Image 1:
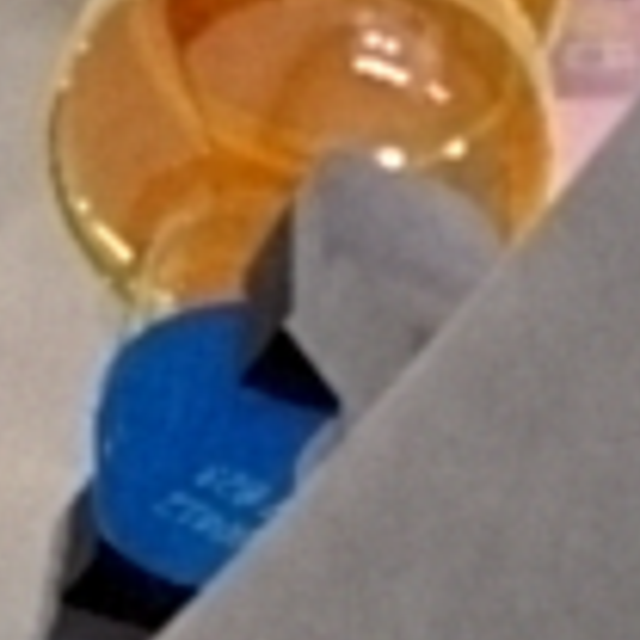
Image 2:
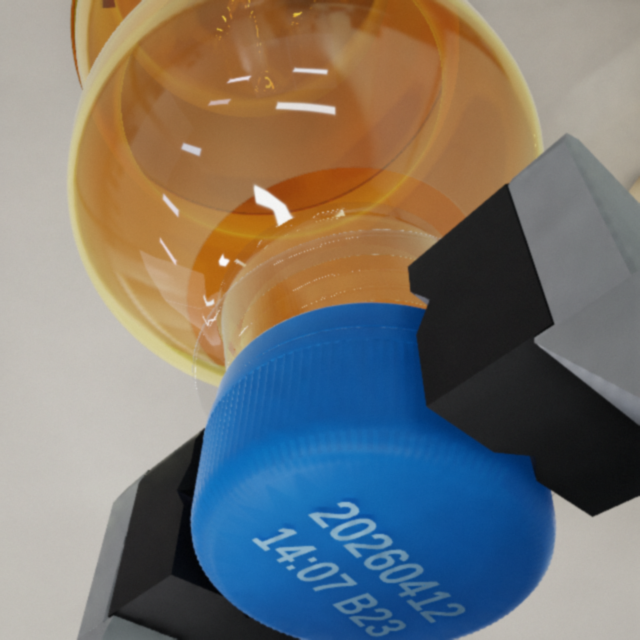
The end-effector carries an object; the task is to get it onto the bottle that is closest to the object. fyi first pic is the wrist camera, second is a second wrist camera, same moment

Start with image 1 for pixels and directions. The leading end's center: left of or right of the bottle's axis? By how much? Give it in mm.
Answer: 0 mm
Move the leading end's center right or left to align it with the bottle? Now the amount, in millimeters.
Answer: 0 mm
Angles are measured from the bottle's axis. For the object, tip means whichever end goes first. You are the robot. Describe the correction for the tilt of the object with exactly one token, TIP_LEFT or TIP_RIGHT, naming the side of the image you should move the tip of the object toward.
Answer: TIP_RIGHT
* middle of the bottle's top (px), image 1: (248, 361)
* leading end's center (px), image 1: (244, 396)
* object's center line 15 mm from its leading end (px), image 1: (251, 524)
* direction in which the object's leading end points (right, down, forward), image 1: [-0.01, -0.57, 0.82]
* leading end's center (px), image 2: (370, 423)
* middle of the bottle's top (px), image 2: (363, 390)
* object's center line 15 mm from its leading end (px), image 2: (370, 572)
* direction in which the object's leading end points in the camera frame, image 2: [0.06, -0.62, 0.78]
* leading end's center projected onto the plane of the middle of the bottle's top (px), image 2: (360, 388)
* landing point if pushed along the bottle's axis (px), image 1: (252, 363)
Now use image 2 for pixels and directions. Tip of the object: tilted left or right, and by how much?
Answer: Right by 11.1°
